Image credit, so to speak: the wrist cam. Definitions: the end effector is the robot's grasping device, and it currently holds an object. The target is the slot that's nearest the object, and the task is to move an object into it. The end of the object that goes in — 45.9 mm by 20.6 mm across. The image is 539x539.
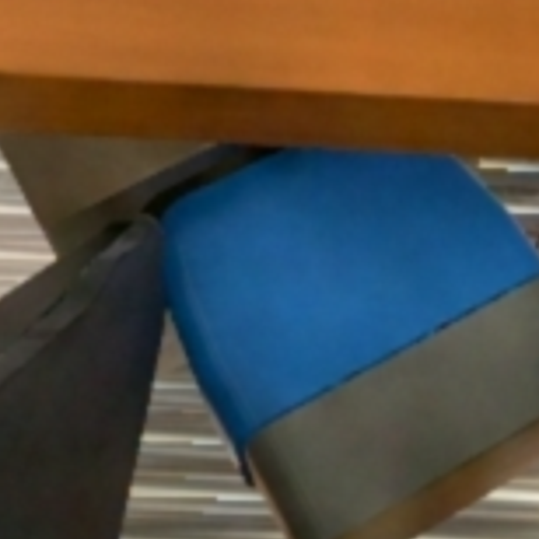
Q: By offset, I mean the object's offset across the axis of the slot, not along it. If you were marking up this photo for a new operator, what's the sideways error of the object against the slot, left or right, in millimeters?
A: Left, 4 mm
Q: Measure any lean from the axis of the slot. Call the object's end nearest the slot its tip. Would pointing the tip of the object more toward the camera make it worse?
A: No
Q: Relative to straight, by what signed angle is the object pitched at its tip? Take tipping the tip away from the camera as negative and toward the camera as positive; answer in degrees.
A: -10°
